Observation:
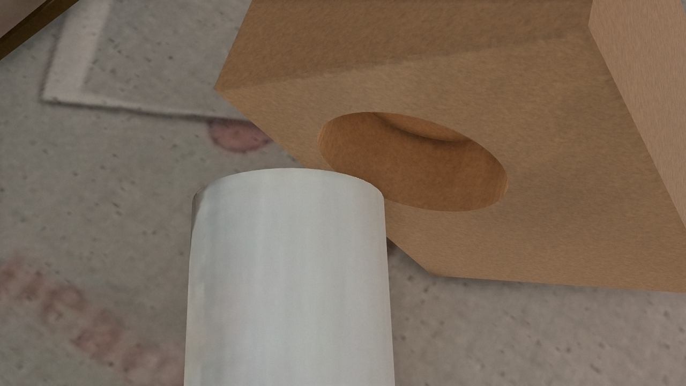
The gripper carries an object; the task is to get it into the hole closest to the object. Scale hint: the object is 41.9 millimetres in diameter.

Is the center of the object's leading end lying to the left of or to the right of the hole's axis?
Left
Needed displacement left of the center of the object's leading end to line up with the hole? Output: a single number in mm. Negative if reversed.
-23
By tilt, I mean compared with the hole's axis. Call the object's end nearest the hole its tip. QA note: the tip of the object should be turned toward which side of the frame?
Right
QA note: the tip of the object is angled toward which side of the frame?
Left
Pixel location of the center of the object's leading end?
x=289, y=204
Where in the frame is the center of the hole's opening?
x=410, y=166
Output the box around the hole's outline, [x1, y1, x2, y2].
[317, 111, 508, 211]
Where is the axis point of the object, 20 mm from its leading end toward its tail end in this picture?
x=289, y=293
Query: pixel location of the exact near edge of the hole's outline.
x=432, y=121
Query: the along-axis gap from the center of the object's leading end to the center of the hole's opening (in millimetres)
18 mm
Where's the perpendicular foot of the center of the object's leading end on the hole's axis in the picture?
x=389, y=235
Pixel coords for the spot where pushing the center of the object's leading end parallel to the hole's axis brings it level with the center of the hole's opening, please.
x=313, y=137
